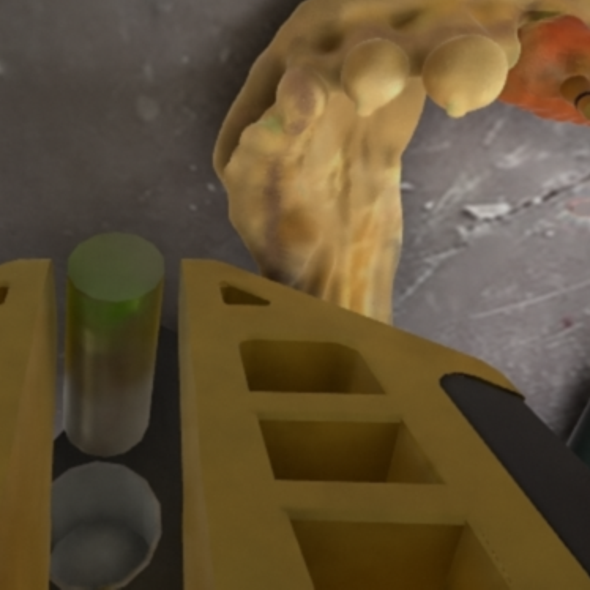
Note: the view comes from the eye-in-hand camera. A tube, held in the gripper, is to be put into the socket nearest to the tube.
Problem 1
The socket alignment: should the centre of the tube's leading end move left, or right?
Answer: Left
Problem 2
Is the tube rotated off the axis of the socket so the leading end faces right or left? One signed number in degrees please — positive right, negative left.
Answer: -4.7
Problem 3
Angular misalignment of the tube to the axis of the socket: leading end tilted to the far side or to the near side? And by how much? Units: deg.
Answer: Far side, 1.1°
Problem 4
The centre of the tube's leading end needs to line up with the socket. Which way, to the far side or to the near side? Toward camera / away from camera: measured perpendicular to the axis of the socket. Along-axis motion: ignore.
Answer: Near side
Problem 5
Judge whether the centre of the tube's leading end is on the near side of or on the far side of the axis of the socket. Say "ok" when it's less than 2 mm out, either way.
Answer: Far side
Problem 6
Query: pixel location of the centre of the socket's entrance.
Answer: x=95, y=523
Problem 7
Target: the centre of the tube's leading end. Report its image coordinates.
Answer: x=105, y=417
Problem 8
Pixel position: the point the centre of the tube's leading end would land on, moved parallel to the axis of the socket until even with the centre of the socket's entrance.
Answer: x=109, y=471
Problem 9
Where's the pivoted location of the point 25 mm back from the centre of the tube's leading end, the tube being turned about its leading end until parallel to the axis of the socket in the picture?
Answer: x=95, y=272
